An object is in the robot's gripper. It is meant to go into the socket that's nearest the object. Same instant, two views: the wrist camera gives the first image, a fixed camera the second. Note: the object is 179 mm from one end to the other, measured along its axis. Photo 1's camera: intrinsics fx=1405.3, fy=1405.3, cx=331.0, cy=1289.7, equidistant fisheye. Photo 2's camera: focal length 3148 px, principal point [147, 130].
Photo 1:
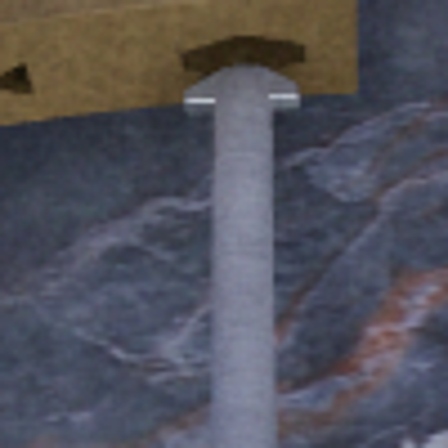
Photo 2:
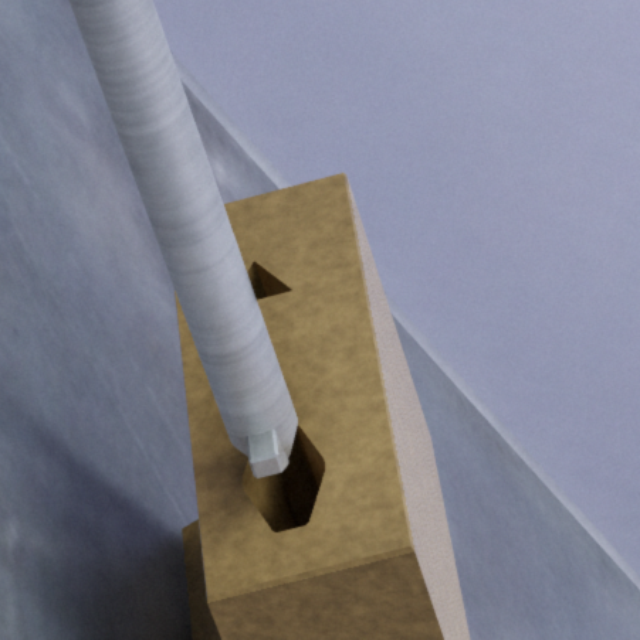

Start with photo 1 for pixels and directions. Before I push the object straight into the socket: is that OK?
Yes. It's lined up and straight, so slide it straight in.
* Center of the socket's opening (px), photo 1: [243, 56]
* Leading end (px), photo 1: [242, 71]
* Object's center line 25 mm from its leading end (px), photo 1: [242, 212]
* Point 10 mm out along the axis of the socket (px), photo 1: [244, 109]
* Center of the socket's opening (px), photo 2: [283, 473]
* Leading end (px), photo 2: [273, 456]
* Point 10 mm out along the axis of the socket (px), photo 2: [257, 403]
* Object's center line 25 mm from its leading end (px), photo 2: [207, 270]
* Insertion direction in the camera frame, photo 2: [0.28, 0.76, 0.59]
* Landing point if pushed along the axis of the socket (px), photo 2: [279, 473]
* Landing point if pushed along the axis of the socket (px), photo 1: [242, 58]
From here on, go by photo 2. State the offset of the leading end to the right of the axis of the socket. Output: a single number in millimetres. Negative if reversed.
-0.3
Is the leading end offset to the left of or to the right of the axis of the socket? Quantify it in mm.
0.3 mm left
